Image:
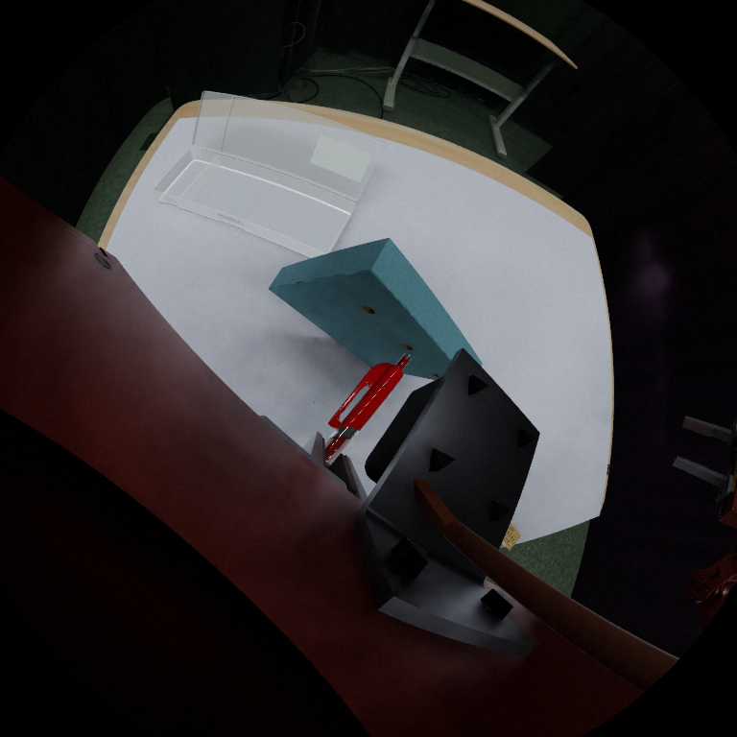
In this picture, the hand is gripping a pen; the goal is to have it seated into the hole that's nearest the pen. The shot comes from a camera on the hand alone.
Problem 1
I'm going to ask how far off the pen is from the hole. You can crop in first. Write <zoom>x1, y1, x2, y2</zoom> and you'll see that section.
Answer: <zoom>370, 310, 470, 410</zoom>
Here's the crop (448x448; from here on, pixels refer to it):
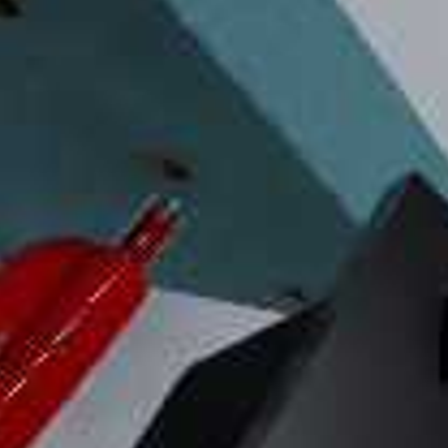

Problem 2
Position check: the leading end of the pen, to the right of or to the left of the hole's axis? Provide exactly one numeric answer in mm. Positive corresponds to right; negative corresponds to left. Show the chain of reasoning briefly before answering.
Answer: Leading end at (172, 202), hole at (165, 167)
Gap along the axis ≈ 4.6 mm
Pushed straight in, it lands at (186, 173)
Its miss has a component of 21.4 px right
Scale that way ≈ 7.44 px/mm
Offset = 21.4 / 7.44 = 2.9 mm
So: 2.9

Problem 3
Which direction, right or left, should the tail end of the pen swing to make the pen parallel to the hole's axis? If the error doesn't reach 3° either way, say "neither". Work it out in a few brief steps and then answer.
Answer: Leading end at (172, 202)
30 mm back along its center line: (35, 373)
If it were straight, that would be at (80, 407)
The difference has a component of 54.9 px left
At about 7.91 px/mm, that's 54.9 / 7.91 = 6.9 mm
Its tail end leans asin(6.9 / 30) = 13° that way, so its leading end points right
So: right

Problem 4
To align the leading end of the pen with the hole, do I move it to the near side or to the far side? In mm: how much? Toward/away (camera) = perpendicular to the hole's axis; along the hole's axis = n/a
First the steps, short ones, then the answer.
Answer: Leading end at (172, 202), hole at (165, 167)
Gap along the axis ≈ 4.6 mm
Pushed straight in, it lands at (186, 173)
Its miss has a component of 3.3 px to the near side
Scale that way ≈ 2.52 px/mm
Offset = 3.3 / 2.52 = 1.3 mm
So: 1.3 mm to the far side
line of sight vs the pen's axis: 65°
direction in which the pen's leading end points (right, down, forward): [0.62, -0.73, 0.30]
